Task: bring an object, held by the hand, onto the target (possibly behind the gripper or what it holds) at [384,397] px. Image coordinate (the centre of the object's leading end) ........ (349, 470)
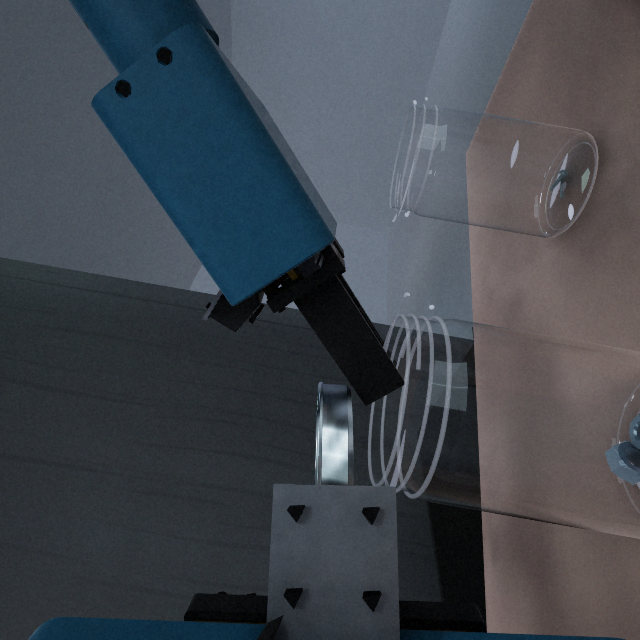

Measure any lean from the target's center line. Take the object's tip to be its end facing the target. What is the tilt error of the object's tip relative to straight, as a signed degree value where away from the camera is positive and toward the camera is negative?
-3.6°
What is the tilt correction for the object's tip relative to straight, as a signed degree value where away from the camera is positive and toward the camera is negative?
+3.6°
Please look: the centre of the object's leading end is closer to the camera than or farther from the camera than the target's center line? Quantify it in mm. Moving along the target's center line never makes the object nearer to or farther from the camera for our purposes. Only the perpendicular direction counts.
Unclear from this view: probably between 12 mm farther and 23 mm farther. I'd look again from closer, or from another side.
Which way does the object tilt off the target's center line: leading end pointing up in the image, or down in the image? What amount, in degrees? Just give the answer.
8.7° up
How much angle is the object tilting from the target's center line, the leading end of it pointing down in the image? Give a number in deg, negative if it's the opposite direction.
-8.7
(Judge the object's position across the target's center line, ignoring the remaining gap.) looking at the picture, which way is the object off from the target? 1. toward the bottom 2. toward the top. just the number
1
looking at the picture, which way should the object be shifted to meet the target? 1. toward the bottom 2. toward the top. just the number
2
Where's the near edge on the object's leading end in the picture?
(353, 480)
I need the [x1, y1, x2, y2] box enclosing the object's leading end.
[346, 386, 353, 566]
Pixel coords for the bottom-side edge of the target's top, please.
(372, 487)
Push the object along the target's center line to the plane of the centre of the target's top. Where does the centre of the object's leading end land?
(367, 473)
